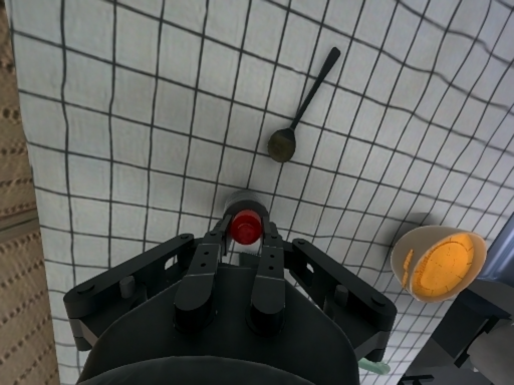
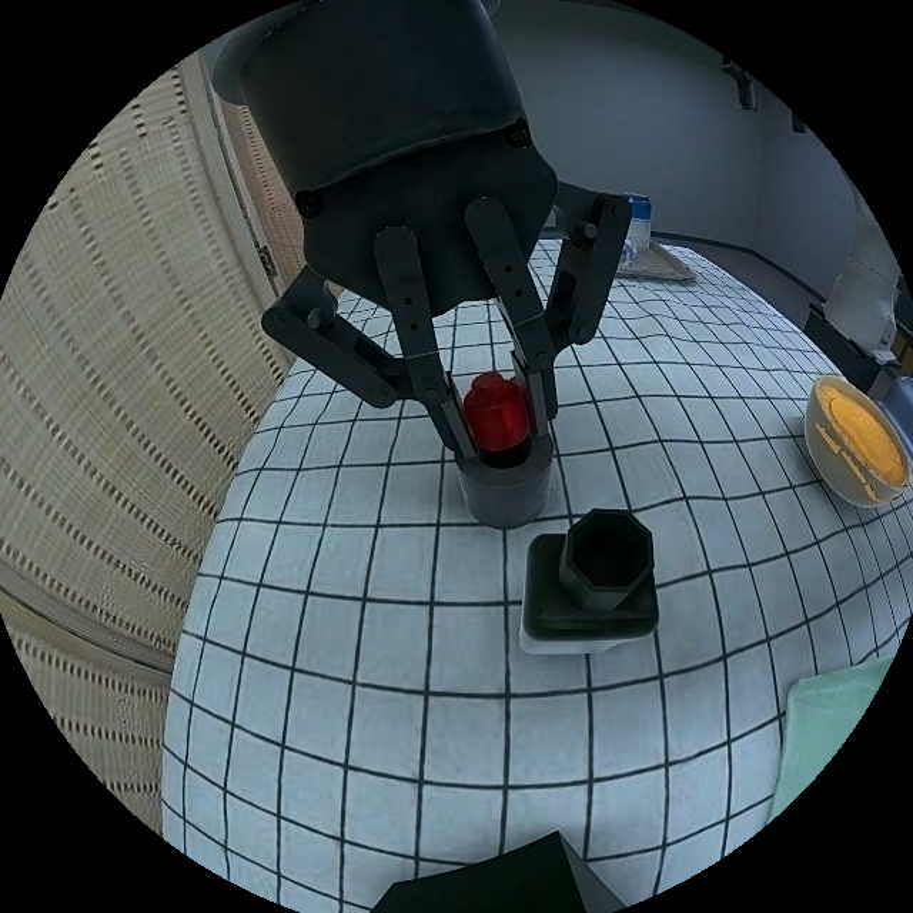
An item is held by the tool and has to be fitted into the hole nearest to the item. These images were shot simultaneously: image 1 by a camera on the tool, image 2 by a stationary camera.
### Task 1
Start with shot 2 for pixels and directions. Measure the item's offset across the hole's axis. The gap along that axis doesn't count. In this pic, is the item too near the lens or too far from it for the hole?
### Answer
Too far
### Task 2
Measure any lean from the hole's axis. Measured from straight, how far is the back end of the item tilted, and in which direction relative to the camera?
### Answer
8°, away from the camera
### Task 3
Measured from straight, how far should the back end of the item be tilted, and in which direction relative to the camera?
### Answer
8°, toward the camera
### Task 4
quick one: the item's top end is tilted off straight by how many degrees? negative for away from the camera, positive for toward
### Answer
-8°
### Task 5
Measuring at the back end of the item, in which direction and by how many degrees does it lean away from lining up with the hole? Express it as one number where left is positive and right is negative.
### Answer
+10°
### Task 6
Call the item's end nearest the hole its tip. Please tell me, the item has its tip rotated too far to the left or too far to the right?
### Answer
Too far to the right.
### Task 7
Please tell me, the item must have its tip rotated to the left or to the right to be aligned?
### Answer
To the left.
